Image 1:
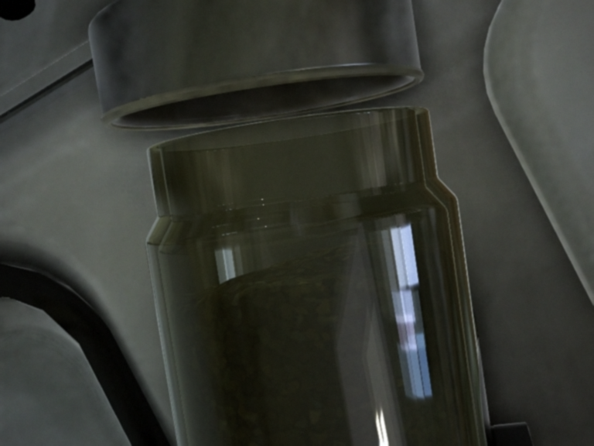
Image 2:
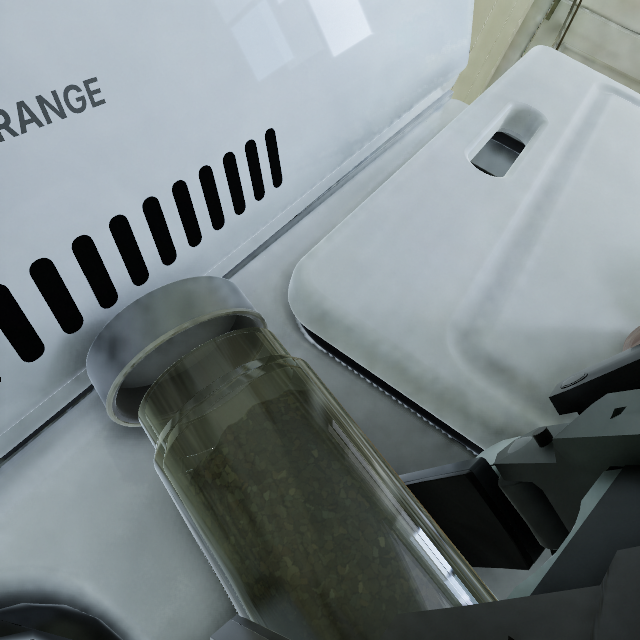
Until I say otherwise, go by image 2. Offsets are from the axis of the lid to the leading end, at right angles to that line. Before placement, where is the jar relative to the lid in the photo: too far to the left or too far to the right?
It's too far to the right.
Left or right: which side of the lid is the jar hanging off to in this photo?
right
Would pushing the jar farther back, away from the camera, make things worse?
Yes
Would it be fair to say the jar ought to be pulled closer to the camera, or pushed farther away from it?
pulled
